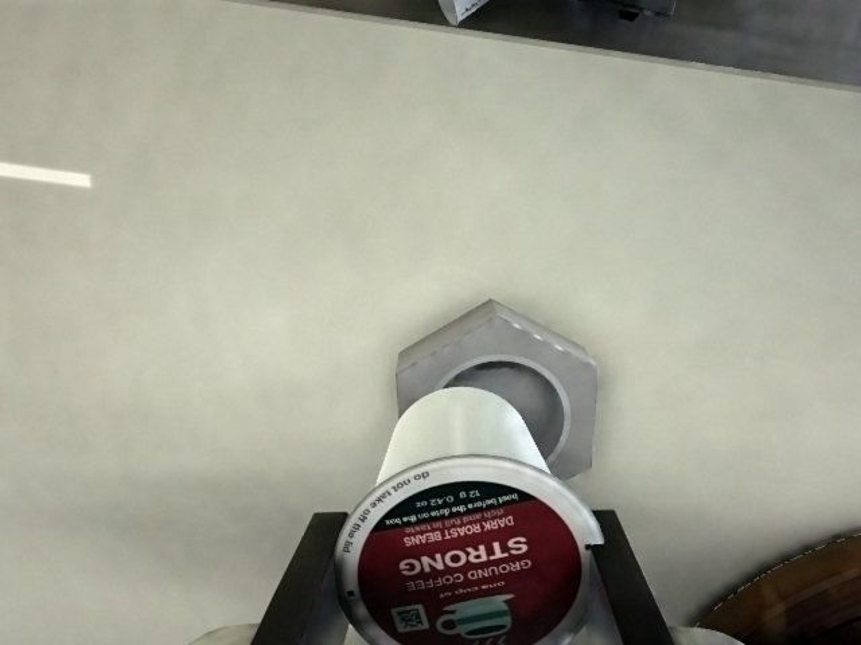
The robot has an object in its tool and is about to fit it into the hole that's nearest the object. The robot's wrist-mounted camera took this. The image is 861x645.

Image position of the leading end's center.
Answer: (459, 446)
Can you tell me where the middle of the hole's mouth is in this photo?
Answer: (496, 423)
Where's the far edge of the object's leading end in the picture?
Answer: (469, 504)
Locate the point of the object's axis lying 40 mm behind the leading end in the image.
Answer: (469, 559)
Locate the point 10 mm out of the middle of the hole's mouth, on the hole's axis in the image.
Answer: (501, 441)
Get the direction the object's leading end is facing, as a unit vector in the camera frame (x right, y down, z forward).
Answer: [0.01, -0.31, 0.95]
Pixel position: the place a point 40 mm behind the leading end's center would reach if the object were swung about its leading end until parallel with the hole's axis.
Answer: (469, 561)
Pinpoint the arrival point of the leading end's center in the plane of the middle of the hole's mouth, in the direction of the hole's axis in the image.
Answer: (457, 419)
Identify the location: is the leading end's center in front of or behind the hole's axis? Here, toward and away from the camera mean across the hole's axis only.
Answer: in front
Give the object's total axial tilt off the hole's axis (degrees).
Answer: 1 degree
